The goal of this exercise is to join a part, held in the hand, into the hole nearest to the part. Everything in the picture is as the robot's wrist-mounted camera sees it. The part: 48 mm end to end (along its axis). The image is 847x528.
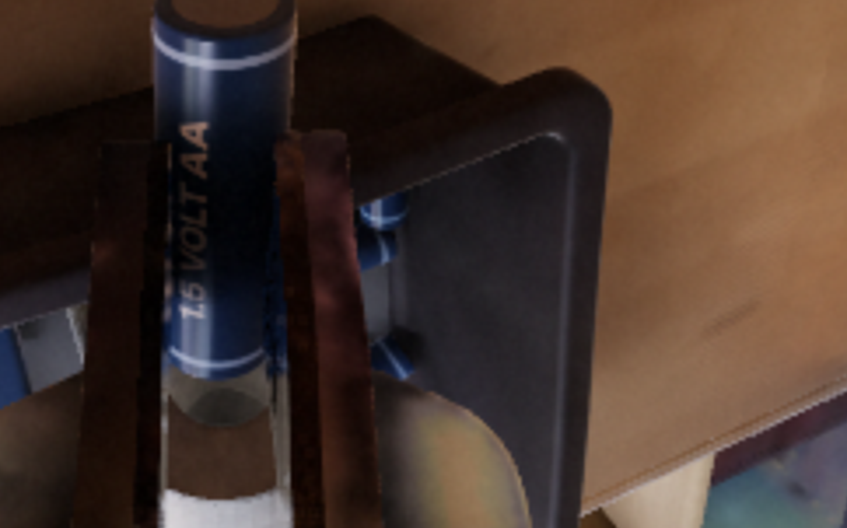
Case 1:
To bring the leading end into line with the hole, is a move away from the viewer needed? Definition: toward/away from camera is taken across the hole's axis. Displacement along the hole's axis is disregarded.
yes
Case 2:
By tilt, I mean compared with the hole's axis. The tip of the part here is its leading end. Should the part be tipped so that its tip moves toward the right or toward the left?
Its tip should move toward the right.
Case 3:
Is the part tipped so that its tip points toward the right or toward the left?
Its tip points toward the left.
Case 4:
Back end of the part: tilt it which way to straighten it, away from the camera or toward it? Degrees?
Toward the camera, 13°
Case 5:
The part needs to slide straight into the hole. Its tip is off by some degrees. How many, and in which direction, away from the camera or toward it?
13 degrees, toward the camera.
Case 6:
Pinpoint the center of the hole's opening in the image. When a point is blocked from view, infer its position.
(221, 368)
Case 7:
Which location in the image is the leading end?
(215, 339)
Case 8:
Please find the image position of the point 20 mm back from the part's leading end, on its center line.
(216, 214)
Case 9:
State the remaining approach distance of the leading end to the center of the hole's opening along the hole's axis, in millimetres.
13 mm
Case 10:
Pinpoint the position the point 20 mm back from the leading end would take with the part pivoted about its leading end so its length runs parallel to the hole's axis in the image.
(206, 248)
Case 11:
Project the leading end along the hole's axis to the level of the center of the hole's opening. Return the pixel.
(219, 389)
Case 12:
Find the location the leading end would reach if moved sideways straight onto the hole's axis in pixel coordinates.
(217, 317)
